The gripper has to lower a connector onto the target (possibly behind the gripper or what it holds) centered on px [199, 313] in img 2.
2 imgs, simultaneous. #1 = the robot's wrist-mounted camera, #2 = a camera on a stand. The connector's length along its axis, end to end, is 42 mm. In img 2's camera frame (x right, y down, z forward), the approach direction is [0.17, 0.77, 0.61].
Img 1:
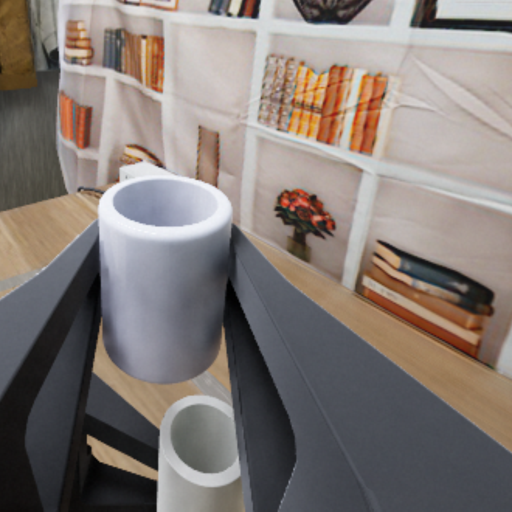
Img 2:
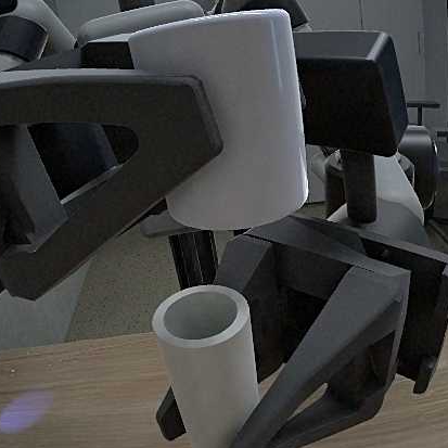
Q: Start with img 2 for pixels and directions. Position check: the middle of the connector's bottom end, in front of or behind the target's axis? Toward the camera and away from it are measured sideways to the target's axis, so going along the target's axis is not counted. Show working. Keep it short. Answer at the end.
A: Img 2: lower end at [238, 199], target at [199, 313]
Img 1: lower end at [161, 334], target at [205, 435]
Let g be the gap along the axis, d the offset away from img 2's camera, and s the offset to the right in img 2
s ≈ 14.1 mm
In img 2 it looks 24.5 mm out along the axis: 0.79 g + 0.62 d - 0.05 s = 24.5
In img 1 it looks 20.9 mm out along the axis: 0.6 g - 0.61 d + 0.52 s = 20.9
Solving: g = 27.9 mm, d = 5.2 mm
=> behind
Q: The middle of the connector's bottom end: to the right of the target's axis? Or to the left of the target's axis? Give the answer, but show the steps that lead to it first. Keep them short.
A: Lower end at [238, 199], target at [199, 313]
Gap along the axis ≈ 28.0 mm
Pushed straight on, it lands at [250, 293]
Its miss has a component of 52.7 px to the right
Scale that way ≈ 3.74 px/mm
Offset = 52.7 / 3.74 = 14.1 mm
=> right
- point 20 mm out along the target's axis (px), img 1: [209, 381]
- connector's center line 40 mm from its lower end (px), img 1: [165, 207]
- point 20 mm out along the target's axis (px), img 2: [185, 248]
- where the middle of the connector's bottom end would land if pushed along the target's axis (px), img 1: [159, 408]
